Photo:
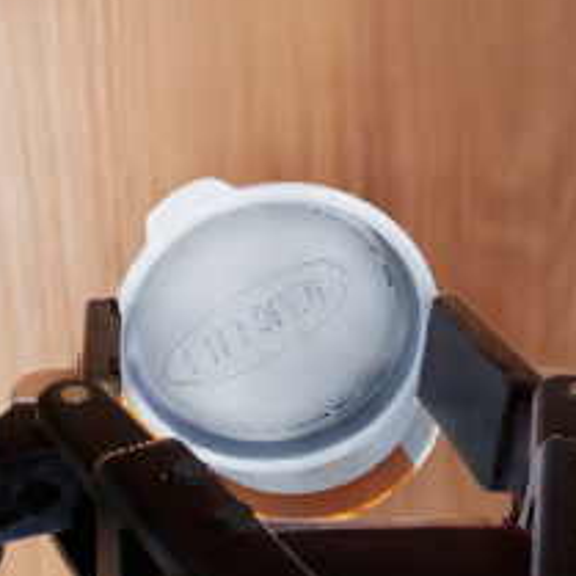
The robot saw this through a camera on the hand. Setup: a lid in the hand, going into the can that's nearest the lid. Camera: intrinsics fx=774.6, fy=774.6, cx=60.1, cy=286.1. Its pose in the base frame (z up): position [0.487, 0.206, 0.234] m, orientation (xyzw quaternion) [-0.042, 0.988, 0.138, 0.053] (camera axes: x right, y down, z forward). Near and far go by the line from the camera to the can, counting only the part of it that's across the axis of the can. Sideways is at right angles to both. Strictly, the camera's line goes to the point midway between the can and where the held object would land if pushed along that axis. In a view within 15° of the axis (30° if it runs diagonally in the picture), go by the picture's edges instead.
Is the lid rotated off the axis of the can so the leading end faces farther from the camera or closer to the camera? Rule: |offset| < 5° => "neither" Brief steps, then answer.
Leading end at [263, 322]
10 mm back along its center line: [272, 343]
If it were straight, that would be at [270, 337]
The difference has a component of 6.2 px farther from the camera
At about 4.62 px/mm, that's 6.2 / 4.62 = 1.3 mm
Its rear end leans asin(1.3 / 10) = 7° that way, so its leading end points closer to the camera
=> Closer
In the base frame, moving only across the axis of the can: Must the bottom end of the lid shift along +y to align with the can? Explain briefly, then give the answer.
Move right ≈ 0.4 mm, along [-0.87, -0.49, 0.00]
Move farther from the camera ≈ 25.1 mm, along [-0.49, 0.87, 0.00]
y: 0.4 × -0.49 + 25.1 × 0.87 = 21.6 mm
=> Yes
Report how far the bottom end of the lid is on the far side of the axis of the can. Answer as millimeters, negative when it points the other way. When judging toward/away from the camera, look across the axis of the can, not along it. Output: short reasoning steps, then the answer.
Leading end at [263, 322], can at [300, 403]
Gap along the axis ≈ 8.7 mm
Pushed straight in, it lands at [258, 310]
Its miss has a component of 102.5 px closer to the camera
Scale that way ≈ 4.08 px/mm
Offset = 102.5 / 4.08 = 25.1 mm
=> -25.1
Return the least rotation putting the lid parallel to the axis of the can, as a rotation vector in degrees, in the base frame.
[7, 4, 0]
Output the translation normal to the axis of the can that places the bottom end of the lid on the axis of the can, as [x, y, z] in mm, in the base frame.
[-12.7, 21.7, 0.0]
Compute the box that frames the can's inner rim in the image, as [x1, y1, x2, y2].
[170, 278, 439, 520]
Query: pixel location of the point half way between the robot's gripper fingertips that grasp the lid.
[261, 322]
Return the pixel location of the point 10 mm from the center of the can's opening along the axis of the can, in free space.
[308, 422]
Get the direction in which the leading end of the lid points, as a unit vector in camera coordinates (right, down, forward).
[0.06, -0.39, 0.92]
